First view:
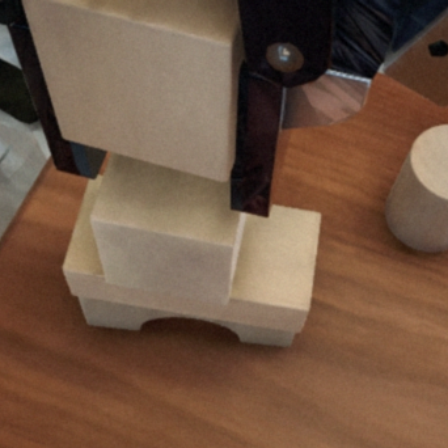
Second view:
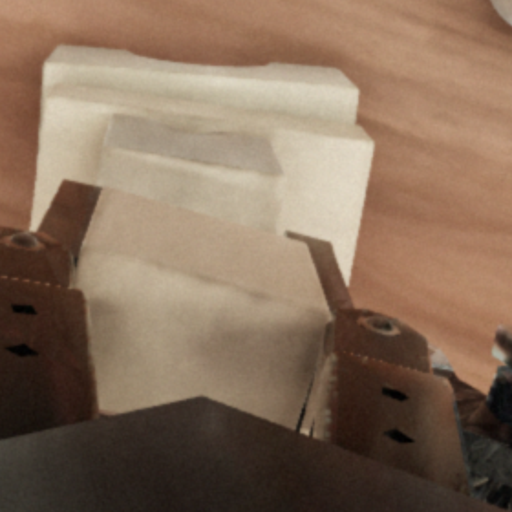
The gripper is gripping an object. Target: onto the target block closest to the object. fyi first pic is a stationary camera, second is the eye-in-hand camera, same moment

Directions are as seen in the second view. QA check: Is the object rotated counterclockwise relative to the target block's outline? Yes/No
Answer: No
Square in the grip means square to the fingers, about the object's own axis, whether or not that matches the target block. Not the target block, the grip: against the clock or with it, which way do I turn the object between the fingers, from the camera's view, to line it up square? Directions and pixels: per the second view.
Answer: against
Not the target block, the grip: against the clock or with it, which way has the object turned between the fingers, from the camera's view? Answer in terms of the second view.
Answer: with
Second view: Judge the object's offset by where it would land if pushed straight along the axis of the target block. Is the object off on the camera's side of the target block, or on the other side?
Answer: the other side
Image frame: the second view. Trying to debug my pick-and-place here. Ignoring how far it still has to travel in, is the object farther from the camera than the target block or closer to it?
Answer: Farther
